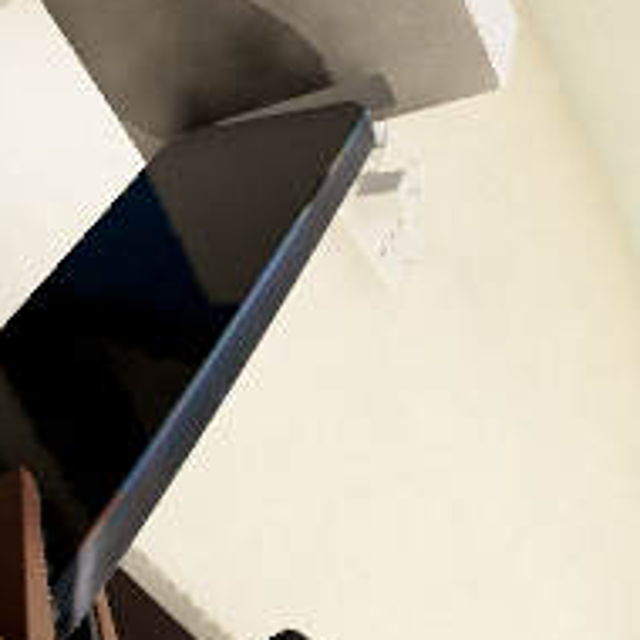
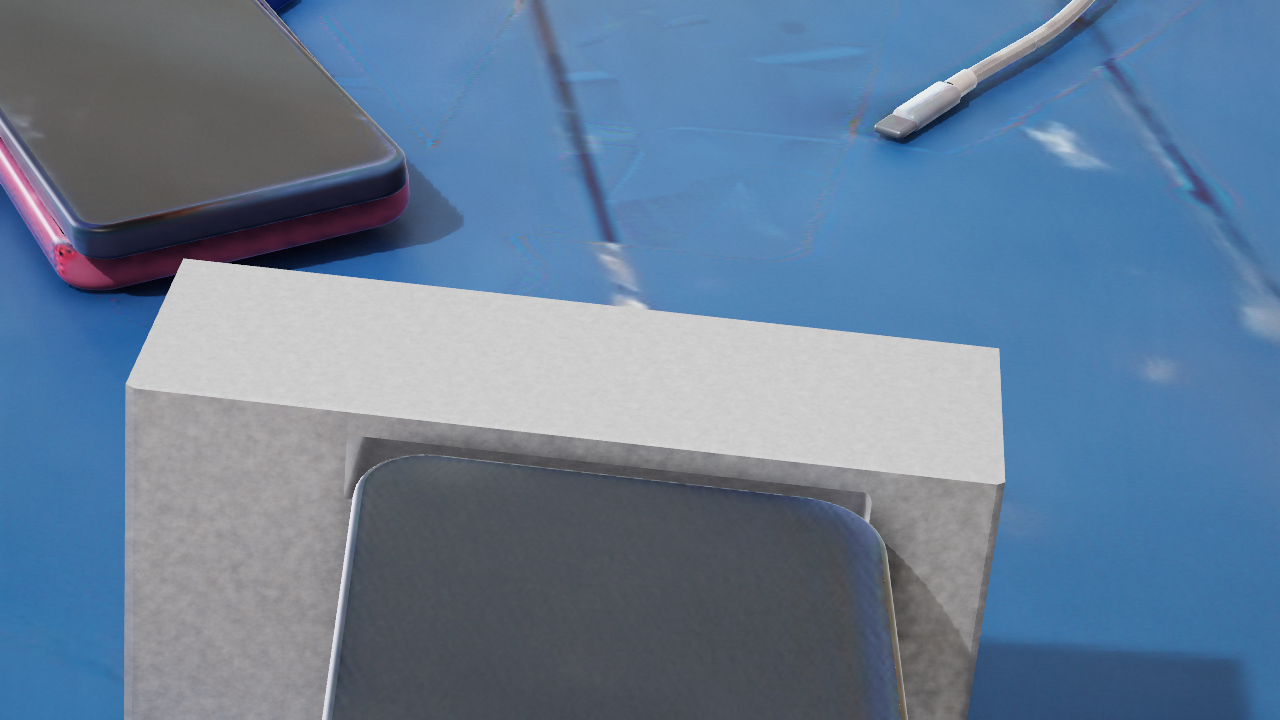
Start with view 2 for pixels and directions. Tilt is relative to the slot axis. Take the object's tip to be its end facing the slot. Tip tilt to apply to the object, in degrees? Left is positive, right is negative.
-5°
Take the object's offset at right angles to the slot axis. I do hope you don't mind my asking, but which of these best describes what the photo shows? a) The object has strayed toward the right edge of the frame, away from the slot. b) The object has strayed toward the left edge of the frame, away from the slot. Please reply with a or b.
a
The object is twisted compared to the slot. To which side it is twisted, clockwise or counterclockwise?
Clockwise
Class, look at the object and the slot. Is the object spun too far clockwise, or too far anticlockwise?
clockwise
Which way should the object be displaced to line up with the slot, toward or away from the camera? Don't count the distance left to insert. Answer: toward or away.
away
